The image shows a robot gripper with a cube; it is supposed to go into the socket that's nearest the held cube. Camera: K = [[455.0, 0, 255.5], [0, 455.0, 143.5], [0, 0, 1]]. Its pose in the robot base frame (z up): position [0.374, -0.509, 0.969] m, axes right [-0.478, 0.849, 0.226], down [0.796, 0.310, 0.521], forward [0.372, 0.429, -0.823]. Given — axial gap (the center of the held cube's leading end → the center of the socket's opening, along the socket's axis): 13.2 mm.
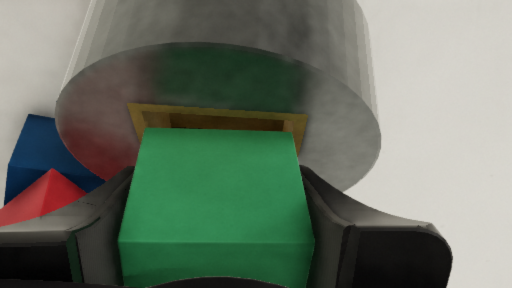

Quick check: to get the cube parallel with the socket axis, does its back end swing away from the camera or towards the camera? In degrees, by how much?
23 deg away

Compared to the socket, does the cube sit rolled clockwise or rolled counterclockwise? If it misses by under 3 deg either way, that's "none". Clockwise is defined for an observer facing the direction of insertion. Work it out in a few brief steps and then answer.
Across its leading end, its midline runs from (149, 183) to (284, 186)
Matched to the socket, that would run from (149, 184) to (284, 184)
So it's rolled about 2° clockwise
So: none

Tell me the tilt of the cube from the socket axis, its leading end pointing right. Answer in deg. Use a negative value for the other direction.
-3

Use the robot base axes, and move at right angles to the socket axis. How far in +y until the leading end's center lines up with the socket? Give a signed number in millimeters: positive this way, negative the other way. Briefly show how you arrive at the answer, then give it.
Move right ≈ -0.4 mm, along [-0.36, 0.91, 0.22]
Move away from the camera ≈ 0.5 mm, along [0.78, 0.42, -0.46]
y: -0.4 × 0.91 + 0.5 × 0.42 = -0.2 mm
So: -0.2

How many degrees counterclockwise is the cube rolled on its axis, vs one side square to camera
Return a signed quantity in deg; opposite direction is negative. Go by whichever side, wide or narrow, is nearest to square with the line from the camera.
0

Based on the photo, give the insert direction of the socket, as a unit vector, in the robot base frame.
[-0.51, 0.00, -0.86]

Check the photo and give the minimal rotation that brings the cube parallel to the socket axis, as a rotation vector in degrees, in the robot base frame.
[-6, 22, 4]

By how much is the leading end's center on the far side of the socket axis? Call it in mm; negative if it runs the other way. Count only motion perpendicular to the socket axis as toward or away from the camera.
-0.5

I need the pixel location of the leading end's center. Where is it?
(217, 184)

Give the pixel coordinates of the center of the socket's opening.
(219, 154)

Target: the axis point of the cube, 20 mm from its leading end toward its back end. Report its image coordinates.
(216, 224)

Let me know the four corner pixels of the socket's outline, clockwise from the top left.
(140, 110), (294, 120), (280, 187), (161, 180)

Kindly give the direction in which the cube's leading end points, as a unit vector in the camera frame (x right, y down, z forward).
[-0.05, -0.59, 0.81]

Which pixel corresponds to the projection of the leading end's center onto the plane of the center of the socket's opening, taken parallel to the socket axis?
(220, 153)

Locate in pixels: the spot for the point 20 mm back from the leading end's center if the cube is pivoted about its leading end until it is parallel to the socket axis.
(212, 236)
